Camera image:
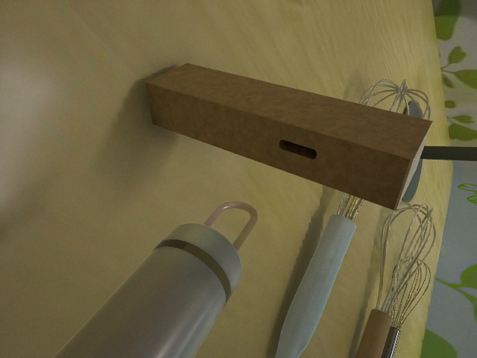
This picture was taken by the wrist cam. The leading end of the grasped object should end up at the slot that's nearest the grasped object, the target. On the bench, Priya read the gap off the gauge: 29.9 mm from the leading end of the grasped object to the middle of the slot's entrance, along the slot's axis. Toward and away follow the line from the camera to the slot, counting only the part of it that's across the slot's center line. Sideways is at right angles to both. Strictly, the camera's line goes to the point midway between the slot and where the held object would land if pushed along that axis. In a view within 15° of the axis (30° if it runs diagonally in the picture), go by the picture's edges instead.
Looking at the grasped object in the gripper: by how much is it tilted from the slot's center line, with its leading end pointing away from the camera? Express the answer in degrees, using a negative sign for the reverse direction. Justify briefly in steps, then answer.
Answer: If it were straight, the grasped object would be seen about 51° from end-on
It's seen about 44° from end-on
Its tail end leans 51 - 44 = 7° nearer to the camera, so its leading end points further from the camera
=> 7
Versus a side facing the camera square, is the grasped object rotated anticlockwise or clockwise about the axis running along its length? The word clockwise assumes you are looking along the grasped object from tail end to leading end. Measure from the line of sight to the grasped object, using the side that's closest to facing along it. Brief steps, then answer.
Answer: Across its leading end, its midline runs from (231, 199) to (258, 207)
Square to the camera, that would run from (233, 194) to (256, 212)
So it's rolled about 27° anticlockwise
=> anticlockwise
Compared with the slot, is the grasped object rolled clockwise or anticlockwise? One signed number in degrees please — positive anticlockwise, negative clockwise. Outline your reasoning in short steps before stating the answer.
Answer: Across its leading end, its midline runs from (231, 199) to (258, 207)
Matched to the slot, that would run from (231, 199) to (258, 207)
So it's rolled about 0°
=> 0
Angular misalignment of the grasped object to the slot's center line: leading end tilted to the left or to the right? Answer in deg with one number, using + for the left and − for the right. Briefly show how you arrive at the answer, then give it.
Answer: Leading end at (244, 203)
30 mm back along its center line: (184, 283)
If it were straight, that would be at (169, 280)
The difference has a component of 13.0 px to the right
At about 4.72 px/mm, that's 13.0 / 4.72 = 2.8 mm
Its tail end leans asin(2.8 / 30) = 5° that way, so its leading end points to the left
=> 5
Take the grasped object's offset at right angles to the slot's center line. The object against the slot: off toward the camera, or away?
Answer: away
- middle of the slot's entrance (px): (297, 149)
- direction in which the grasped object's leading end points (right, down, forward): [0.43, -0.50, 0.75]
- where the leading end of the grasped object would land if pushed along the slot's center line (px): (295, 152)
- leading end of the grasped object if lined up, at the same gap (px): (247, 200)
